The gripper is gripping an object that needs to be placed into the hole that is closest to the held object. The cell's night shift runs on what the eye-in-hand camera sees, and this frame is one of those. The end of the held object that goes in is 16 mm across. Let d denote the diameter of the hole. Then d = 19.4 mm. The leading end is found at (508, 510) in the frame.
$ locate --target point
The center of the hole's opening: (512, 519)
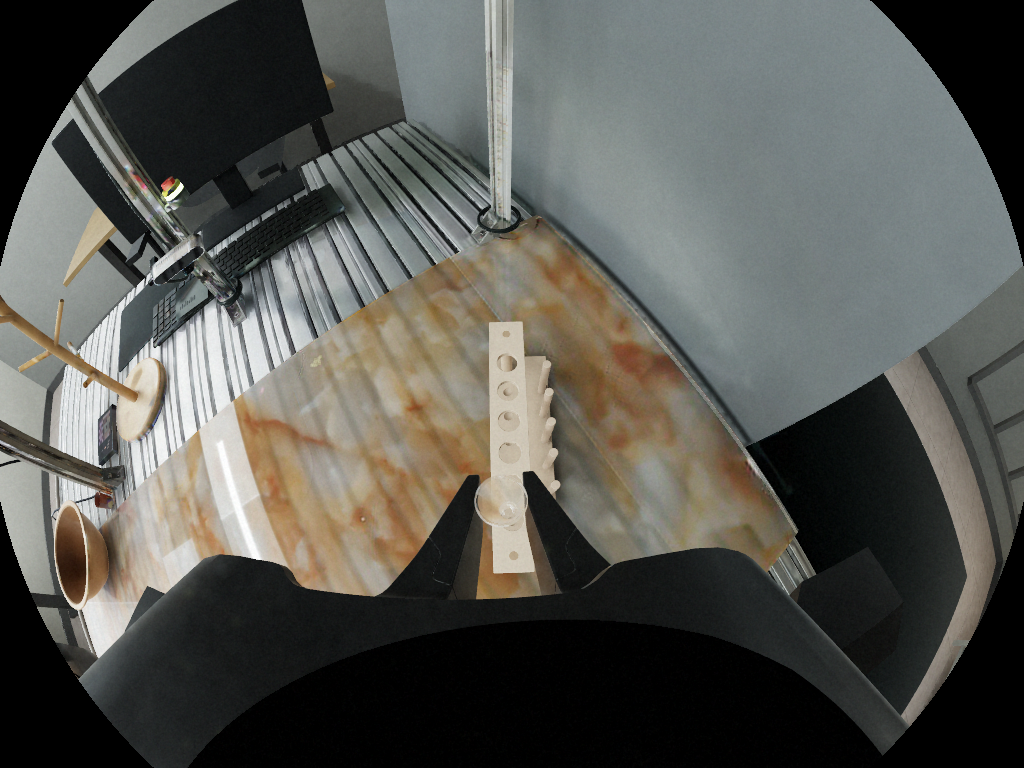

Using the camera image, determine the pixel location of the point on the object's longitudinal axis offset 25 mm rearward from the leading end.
(508, 509)
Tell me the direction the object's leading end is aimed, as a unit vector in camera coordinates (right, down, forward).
[0.00, 0.36, 0.93]
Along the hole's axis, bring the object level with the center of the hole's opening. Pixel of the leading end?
(508, 511)
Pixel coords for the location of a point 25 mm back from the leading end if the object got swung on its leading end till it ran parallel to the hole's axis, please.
(508, 508)
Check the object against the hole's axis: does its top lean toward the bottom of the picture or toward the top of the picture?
down
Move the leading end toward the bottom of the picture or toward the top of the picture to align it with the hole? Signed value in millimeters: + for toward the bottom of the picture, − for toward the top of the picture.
6.4
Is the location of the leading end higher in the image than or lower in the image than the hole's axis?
higher
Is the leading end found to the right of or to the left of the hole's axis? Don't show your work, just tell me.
left
